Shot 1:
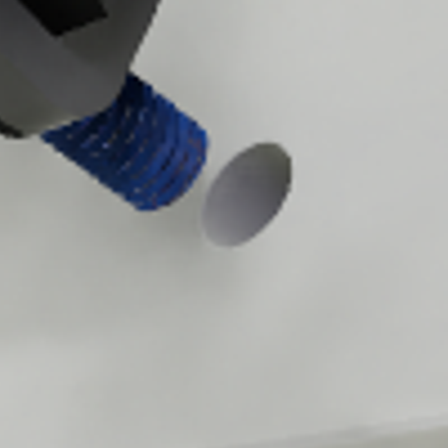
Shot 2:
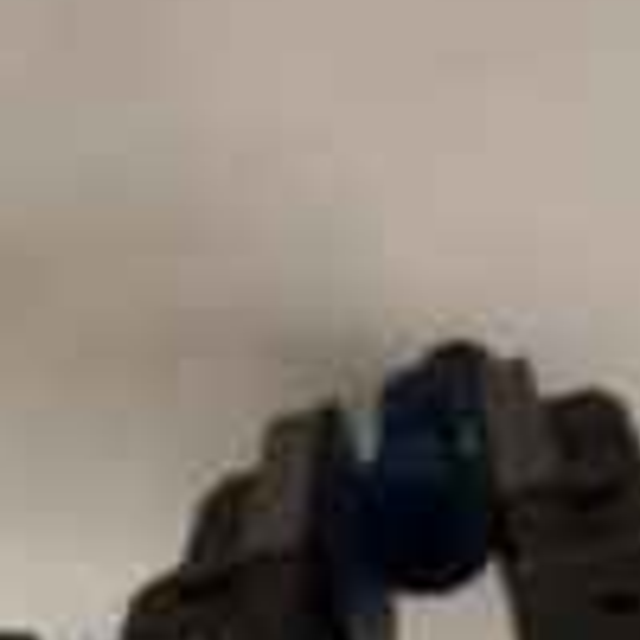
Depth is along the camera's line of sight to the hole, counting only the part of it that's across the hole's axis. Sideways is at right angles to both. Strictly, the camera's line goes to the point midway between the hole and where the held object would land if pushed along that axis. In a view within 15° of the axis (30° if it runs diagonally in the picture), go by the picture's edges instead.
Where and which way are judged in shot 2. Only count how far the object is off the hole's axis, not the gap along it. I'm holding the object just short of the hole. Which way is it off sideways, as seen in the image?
Left.
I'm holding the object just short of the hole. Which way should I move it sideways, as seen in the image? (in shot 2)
Right.
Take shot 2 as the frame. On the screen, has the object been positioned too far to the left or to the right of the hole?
It has been positioned too far to the left.
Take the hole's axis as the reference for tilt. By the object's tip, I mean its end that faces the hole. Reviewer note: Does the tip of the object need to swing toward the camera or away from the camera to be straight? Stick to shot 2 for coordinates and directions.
The tip needs to swing 2° toward the camera.
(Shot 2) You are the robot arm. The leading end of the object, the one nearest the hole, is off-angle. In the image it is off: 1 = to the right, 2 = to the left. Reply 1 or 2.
1
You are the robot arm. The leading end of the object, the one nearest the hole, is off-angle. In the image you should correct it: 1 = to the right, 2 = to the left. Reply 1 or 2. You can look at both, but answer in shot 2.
2
